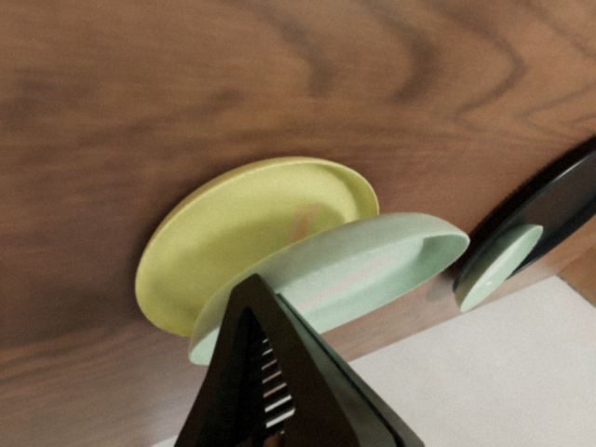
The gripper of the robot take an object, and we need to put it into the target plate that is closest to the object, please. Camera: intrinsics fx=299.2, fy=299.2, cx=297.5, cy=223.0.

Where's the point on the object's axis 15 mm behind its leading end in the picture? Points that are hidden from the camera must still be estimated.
[329, 299]
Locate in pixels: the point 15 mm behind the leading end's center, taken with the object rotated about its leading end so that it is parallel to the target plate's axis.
[331, 296]
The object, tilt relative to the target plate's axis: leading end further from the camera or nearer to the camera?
nearer
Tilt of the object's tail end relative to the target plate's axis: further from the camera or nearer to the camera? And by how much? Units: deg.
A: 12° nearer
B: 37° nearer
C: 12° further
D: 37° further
C
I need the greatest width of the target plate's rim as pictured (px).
256 px
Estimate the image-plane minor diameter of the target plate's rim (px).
145 px
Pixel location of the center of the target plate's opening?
[274, 267]
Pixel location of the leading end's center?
[321, 279]
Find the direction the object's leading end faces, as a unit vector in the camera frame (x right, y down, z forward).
[-0.36, -0.82, 0.45]
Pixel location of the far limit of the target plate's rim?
[301, 309]
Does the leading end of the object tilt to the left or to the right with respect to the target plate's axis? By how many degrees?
right, 7°
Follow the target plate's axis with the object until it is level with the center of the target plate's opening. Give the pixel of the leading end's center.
[303, 250]
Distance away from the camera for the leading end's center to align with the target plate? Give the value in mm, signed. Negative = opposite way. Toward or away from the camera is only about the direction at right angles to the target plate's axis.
1.5
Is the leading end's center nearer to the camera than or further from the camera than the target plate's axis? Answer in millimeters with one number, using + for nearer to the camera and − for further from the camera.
1.5
